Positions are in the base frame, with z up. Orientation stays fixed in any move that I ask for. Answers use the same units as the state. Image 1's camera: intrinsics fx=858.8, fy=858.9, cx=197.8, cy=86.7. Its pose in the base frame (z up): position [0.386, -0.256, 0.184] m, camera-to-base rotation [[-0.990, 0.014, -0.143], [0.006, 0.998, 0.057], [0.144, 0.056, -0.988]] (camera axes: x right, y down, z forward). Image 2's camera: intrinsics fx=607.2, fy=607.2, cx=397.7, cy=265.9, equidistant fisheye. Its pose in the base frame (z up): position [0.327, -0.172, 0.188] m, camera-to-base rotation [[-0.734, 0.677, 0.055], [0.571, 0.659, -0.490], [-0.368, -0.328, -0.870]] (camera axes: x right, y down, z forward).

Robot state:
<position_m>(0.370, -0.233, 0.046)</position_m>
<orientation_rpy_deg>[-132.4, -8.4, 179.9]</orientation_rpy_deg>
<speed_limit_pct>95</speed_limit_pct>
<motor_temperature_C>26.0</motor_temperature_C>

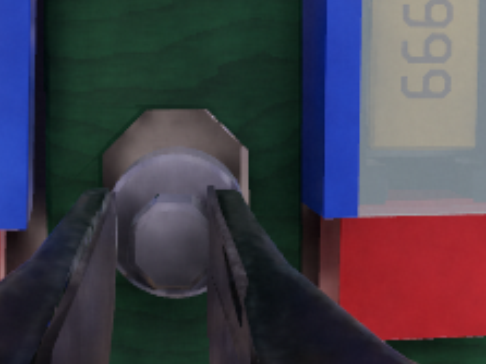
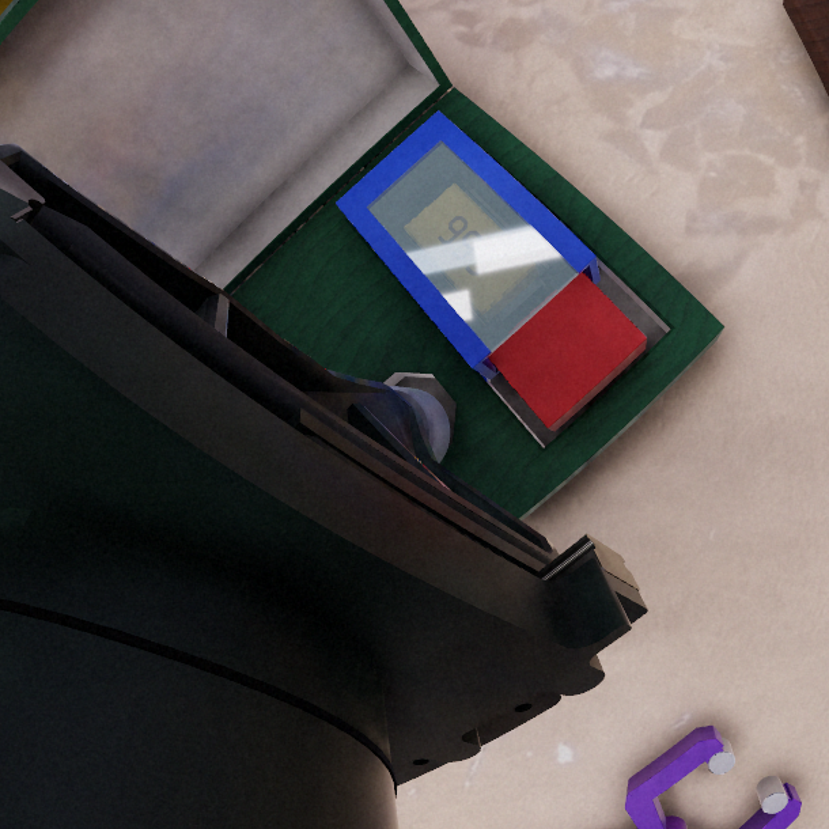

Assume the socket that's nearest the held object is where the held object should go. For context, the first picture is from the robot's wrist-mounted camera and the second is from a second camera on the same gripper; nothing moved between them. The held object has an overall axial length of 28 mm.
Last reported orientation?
[-132.4, -8.4, 179.9]
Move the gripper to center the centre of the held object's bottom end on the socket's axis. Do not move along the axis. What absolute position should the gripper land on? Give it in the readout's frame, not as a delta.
(0.370, -0.238, 0.046)
